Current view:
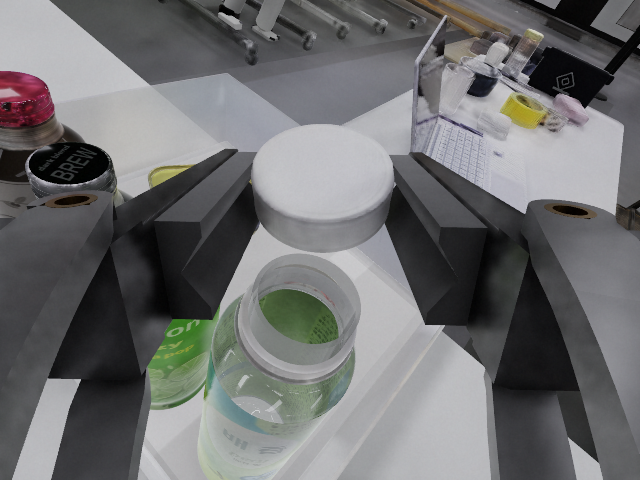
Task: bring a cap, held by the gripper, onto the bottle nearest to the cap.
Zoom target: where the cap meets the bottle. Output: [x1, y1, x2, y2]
[170, 140, 460, 430]
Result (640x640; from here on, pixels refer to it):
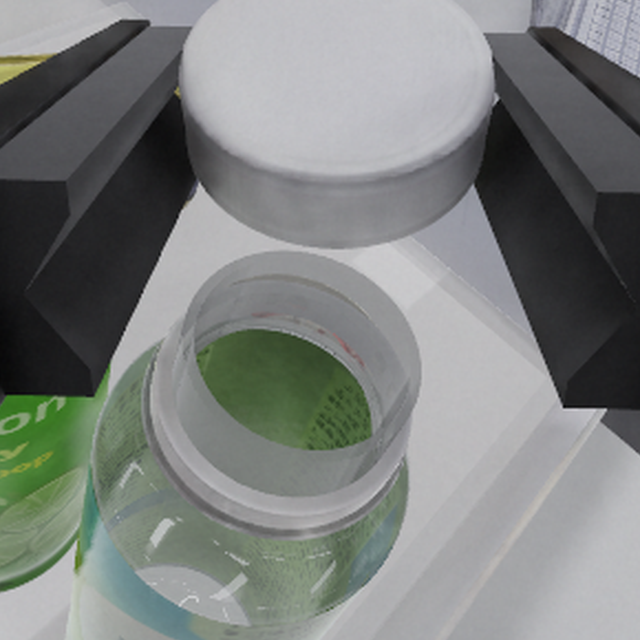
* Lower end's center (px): (335, 128)
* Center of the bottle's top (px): (305, 345)
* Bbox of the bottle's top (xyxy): [182, 250, 419, 461]
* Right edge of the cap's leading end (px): (481, 163)
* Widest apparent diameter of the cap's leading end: 297 px
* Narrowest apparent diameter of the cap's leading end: 219 px
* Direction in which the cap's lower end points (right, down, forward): [-0.01, 0.60, 0.80]
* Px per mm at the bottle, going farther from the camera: 5.8
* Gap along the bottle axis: 23.2 mm
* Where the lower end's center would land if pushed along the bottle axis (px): (296, 236)
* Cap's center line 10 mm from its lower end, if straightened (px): (356, 71)
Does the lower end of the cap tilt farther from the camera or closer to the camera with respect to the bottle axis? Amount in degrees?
Farther, 10°
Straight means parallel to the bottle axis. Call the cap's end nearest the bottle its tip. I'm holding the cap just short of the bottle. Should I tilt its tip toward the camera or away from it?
Toward the camera.
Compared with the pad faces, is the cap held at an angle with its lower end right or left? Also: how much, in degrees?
Left, 1°
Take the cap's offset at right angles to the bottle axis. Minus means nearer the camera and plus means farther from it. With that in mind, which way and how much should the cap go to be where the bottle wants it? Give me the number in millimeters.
-18.8 mm
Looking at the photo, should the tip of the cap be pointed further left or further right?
It should be pointed further left.
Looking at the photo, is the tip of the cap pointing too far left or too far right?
It's pointing too far right.
